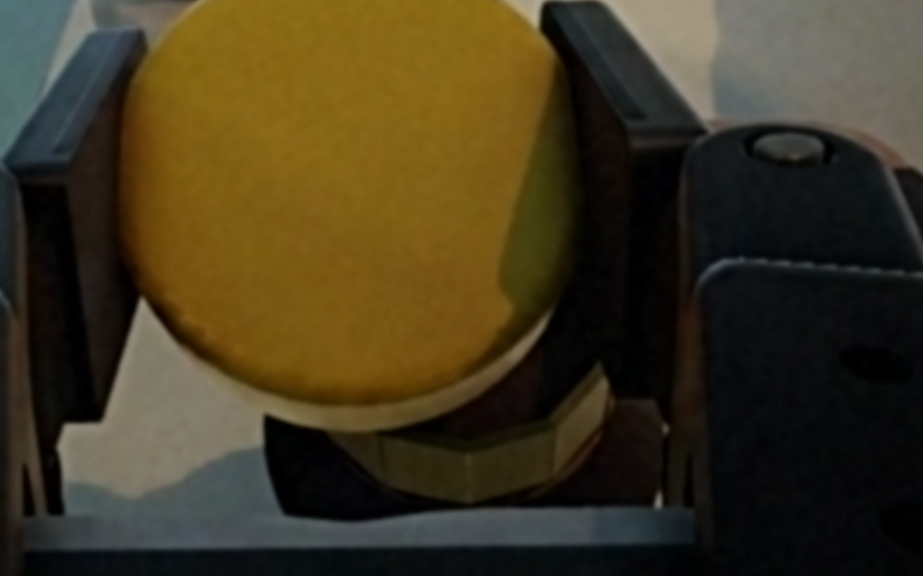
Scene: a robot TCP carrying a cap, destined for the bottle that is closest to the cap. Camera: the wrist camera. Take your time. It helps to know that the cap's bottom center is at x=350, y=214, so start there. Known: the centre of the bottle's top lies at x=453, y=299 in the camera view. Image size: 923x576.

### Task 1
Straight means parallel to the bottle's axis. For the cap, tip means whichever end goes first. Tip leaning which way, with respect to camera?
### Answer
Away from the camera.

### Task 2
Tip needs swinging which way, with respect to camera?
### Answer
Toward the camera.

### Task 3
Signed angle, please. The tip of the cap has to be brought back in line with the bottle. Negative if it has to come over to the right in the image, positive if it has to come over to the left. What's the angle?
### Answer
-3°

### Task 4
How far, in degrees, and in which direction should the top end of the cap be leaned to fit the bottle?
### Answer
3° to the left
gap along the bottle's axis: 22 mm
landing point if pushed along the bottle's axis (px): x=366, y=328
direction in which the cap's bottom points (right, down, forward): [0.09, 0.41, 0.91]
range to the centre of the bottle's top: 13.4 cm
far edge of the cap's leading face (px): x=340, y=25

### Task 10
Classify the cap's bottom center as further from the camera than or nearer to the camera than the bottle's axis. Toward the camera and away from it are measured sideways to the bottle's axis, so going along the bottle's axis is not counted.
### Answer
nearer
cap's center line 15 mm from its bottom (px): x=346, y=157
